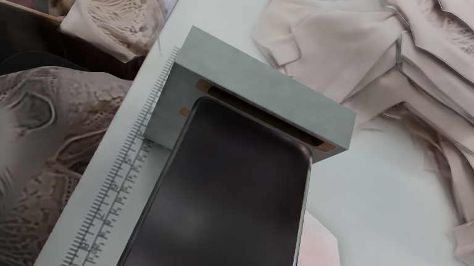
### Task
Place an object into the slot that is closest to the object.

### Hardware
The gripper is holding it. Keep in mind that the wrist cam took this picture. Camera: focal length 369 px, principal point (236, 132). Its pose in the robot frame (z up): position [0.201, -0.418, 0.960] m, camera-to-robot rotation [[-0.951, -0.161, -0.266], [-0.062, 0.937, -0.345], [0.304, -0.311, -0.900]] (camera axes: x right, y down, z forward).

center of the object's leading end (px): (255, 124)
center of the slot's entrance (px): (266, 117)
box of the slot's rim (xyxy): [206, 85, 325, 147]
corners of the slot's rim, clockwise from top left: (212, 85), (325, 142), (315, 147), (206, 92)
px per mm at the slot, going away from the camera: 0.8
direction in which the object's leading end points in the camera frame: [0.25, -0.72, 0.65]
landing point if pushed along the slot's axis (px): (258, 116)
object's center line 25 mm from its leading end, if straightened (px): (242, 161)
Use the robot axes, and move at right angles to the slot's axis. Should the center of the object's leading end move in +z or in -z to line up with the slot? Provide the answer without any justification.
+z
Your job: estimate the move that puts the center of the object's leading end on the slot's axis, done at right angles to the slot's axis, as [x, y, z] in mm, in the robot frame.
[-4.3, 1.2, 2.1]
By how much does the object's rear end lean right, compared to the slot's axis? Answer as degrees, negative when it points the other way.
2
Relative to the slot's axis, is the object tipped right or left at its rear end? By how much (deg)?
2 degrees right
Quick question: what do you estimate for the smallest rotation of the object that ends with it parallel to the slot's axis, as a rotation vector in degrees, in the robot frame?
[-16, 5, 2]
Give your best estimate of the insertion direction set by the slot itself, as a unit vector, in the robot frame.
[-0.27, -0.96, 0.00]
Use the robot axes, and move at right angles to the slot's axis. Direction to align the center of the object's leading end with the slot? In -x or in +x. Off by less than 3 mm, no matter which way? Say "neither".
-x
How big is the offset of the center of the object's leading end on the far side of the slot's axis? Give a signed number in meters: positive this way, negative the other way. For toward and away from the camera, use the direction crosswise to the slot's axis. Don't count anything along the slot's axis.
0.001
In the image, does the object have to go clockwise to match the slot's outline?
Yes.
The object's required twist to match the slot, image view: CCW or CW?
CW
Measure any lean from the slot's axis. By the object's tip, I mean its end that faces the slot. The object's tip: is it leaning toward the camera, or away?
away
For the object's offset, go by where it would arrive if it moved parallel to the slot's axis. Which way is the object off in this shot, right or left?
It's off to the left.
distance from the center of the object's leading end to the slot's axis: 0.005 m
